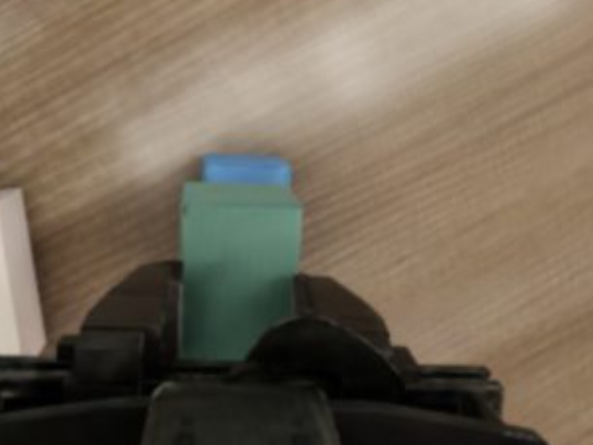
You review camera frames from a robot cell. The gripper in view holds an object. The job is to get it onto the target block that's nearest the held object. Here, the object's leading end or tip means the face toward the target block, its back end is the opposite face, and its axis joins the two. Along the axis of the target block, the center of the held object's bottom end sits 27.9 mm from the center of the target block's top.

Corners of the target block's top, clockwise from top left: (203, 161), (291, 166), (280, 342), (194, 339)
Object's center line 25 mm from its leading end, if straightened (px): (233, 315)
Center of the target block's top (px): (242, 253)
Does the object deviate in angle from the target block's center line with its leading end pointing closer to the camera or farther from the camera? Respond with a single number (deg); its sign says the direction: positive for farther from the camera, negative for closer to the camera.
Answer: -2
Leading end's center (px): (231, 285)
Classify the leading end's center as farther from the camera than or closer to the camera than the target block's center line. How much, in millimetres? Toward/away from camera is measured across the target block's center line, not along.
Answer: Farther, 1.5 mm
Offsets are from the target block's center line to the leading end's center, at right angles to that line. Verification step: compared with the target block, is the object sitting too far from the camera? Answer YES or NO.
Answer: YES
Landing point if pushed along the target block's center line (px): (230, 259)
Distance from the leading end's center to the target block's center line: 4.5 mm
